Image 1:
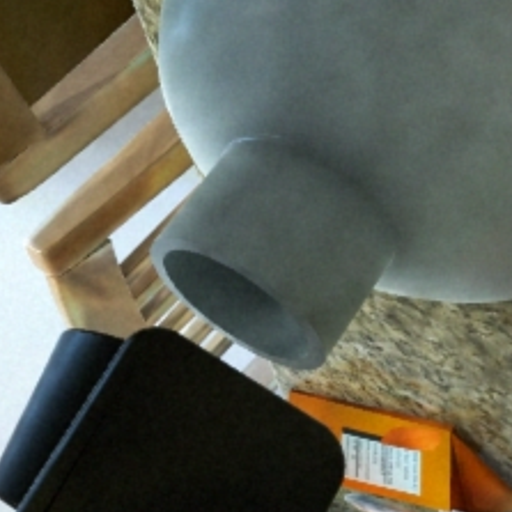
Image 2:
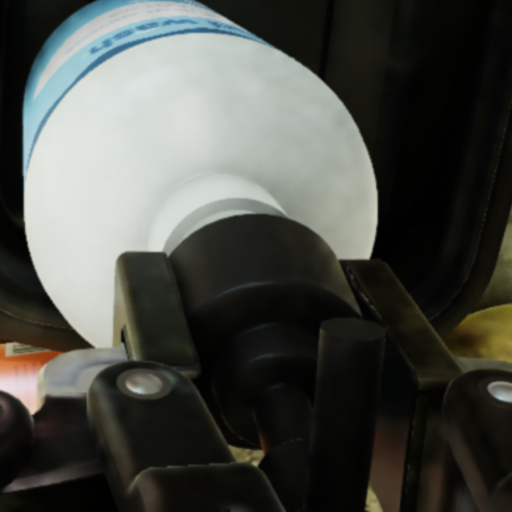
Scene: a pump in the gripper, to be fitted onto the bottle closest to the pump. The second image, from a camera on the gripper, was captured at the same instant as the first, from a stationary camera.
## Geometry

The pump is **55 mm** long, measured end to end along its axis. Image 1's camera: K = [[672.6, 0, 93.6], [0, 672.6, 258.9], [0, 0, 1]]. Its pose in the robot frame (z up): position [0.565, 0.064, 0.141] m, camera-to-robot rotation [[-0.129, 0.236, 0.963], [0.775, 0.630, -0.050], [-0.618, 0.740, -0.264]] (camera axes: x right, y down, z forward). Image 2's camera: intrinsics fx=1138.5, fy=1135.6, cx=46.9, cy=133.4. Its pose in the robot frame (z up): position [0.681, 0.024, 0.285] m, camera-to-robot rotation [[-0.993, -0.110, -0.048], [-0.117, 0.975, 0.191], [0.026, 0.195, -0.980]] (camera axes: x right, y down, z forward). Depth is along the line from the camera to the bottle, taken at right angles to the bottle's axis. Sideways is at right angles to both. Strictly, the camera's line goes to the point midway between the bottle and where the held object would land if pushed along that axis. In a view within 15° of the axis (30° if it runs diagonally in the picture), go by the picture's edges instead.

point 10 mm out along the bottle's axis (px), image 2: (247, 292)
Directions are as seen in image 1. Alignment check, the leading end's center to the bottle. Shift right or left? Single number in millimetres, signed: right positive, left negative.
0
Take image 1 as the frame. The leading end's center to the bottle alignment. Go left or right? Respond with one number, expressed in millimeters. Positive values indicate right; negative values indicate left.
0
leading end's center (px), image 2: (248, 293)
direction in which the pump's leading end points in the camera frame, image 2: [0.00, -0.42, 0.91]
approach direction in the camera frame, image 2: [-0.03, -0.20, 0.98]
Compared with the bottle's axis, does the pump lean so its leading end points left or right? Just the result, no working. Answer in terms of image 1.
left
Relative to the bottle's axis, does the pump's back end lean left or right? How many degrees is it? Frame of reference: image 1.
right, 14 degrees
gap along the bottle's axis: 11 mm
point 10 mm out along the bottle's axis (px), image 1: (182, 373)
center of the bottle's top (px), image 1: (231, 306)
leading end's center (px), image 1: (172, 380)
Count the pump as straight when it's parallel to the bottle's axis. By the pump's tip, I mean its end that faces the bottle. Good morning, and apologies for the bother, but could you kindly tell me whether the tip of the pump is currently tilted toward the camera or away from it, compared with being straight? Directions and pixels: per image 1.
Toward
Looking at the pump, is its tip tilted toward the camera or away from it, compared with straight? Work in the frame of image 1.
toward
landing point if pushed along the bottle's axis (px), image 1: (228, 305)
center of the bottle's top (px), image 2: (234, 271)
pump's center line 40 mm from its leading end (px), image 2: (304, 483)
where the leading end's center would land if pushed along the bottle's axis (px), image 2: (234, 269)
